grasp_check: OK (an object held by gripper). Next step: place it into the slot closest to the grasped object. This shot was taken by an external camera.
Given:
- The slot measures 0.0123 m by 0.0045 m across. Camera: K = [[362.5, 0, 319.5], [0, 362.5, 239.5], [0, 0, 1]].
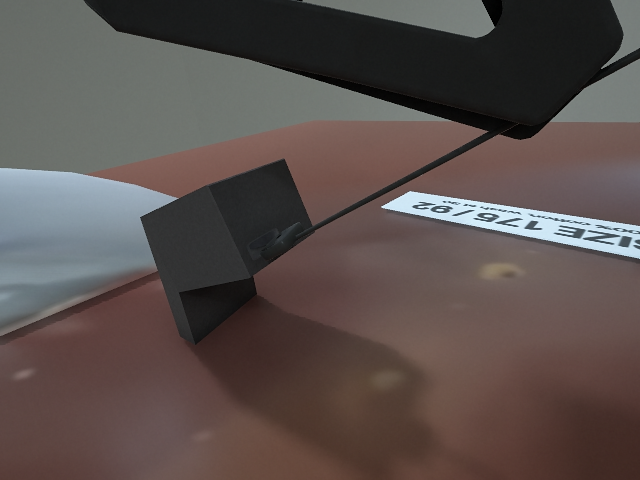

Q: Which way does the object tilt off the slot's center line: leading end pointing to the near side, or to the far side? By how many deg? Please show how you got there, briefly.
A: If it were straight, the object would be seen about 45° from end-on
It's seen about 41° from end-on
Its rear end leans 45 - 41 = 4° to the near side, so its leading end points to the far side
=> far side, 4°
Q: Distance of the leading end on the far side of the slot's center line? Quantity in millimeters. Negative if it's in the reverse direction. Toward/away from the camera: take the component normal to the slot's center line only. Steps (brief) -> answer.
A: Leading end at (270, 248), slot at (265, 243)
Gap along the axis ≈ 1.5 mm
Pushed straight in, it lands at (266, 248)
Its miss has a component of 0.2 px to the far side
Scale that way ≈ 2.49 px/mm
Offset = 0.2 / 2.49 = 0.1 mm
=> 0.1
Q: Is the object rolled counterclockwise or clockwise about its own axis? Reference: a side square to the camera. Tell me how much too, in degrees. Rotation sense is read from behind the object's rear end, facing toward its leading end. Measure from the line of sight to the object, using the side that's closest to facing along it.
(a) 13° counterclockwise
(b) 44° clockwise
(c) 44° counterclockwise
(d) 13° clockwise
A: a
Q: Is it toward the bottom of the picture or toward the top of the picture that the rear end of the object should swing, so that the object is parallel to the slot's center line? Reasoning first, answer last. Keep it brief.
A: Leading end at (270, 248)
50 mm back along its center line: (421, 166)
If it were straight, that would be at (442, 203)
The difference has a component of 40.0 px toward the top of the picture
At about 5.04 px/mm, that's 40.0 / 5.04 = 7.9 mm
Its rear end leans asin(7.9 / 50) = 9° that way, so its leading end points toward the bottom of the picture
=> down
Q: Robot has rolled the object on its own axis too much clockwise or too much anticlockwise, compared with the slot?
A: anticlockwise
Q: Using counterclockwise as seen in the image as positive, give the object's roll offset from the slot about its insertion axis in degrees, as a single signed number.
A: 10
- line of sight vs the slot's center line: 45°
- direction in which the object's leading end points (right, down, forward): [-0.67, 0.33, 0.66]
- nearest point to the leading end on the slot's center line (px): (268, 242)
